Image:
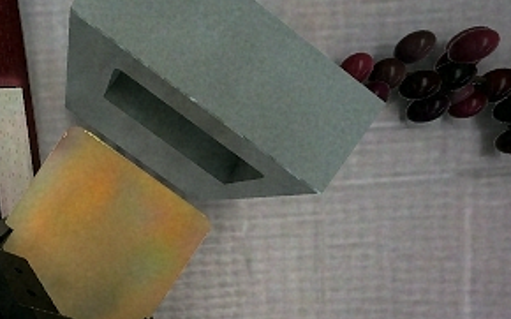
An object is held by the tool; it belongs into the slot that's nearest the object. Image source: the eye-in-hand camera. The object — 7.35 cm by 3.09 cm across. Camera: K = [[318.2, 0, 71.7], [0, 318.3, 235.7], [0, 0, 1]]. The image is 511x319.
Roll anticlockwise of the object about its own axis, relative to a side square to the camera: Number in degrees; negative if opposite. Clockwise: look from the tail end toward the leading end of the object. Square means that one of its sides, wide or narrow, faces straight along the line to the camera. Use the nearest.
-10

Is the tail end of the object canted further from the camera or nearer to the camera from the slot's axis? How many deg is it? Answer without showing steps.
1 deg nearer

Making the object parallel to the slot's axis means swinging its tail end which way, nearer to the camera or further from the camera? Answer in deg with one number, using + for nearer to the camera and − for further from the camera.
-1

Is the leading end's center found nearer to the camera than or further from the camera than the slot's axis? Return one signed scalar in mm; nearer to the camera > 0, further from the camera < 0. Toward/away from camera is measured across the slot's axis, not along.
5

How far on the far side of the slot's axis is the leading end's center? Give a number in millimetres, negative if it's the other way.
-5

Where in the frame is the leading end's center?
(137, 175)

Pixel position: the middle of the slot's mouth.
(177, 133)

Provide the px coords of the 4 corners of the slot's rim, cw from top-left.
(115, 65), (267, 177), (223, 184), (103, 97)

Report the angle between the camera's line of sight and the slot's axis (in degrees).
68

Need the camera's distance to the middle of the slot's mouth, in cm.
16.3 cm

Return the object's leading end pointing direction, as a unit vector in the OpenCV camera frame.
[0.56, -0.83, -0.03]

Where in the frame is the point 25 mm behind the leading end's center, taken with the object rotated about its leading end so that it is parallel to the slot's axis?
(106, 221)

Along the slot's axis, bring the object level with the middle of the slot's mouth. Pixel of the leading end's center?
(172, 124)
